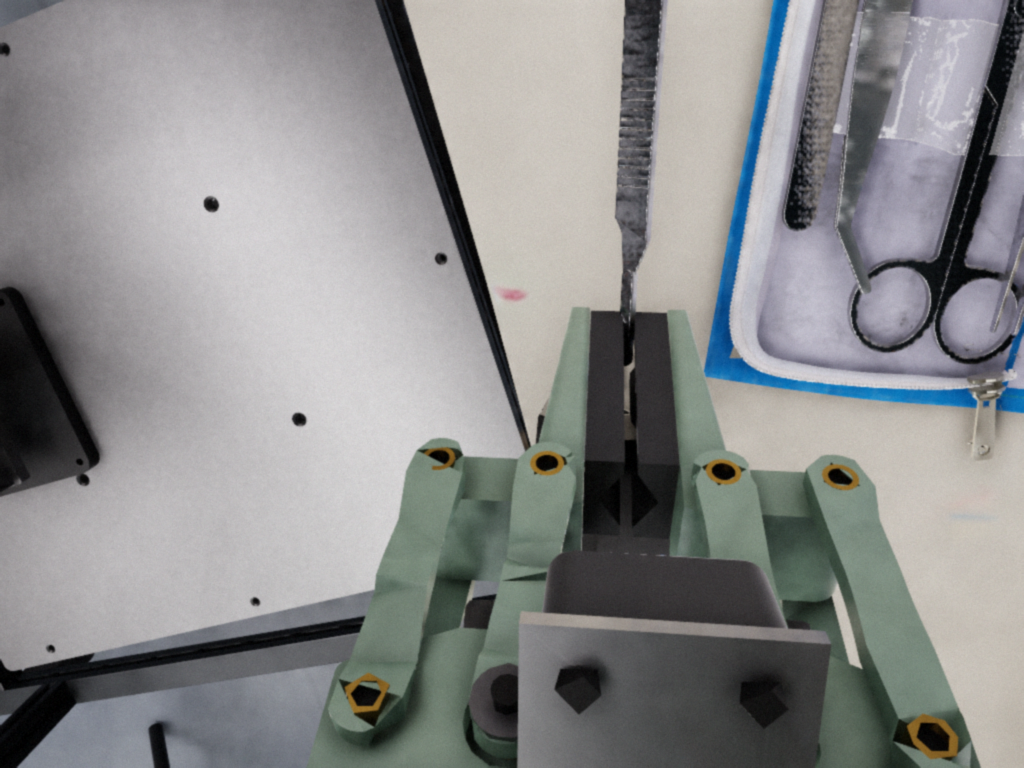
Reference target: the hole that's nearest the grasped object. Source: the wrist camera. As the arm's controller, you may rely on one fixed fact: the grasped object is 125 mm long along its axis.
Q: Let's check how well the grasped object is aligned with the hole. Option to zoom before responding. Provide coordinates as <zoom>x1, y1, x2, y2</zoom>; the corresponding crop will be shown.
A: <zoom>520, 210, 750, 440</zoom>
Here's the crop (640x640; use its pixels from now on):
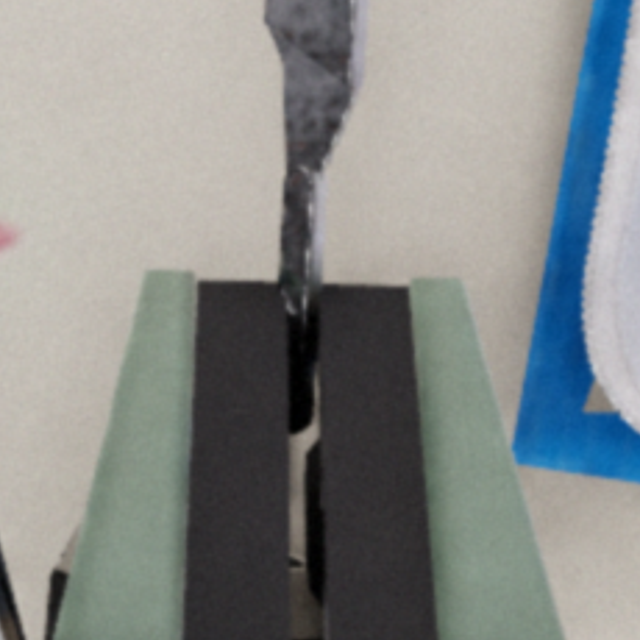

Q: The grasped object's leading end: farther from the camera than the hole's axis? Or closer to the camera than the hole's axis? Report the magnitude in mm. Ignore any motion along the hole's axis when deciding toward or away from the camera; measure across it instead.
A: 2 mm farther

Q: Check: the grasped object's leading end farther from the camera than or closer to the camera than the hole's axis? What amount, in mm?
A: 2 mm farther

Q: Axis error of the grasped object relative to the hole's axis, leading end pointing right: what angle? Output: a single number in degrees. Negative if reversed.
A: +4

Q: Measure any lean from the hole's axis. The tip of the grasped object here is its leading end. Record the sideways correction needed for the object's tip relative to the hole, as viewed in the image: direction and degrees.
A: Left, 4°
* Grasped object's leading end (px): (291, 433)
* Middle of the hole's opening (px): (273, 560)
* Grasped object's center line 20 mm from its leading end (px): (304, 201)
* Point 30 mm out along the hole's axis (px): (317, 214)
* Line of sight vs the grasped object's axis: 72°
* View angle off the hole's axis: 71°
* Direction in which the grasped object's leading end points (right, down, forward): [-0.01, 0.95, 0.33]
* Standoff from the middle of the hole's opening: 11 mm
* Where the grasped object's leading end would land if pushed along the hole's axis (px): (275, 550)
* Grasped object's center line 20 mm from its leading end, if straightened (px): (320, 201)
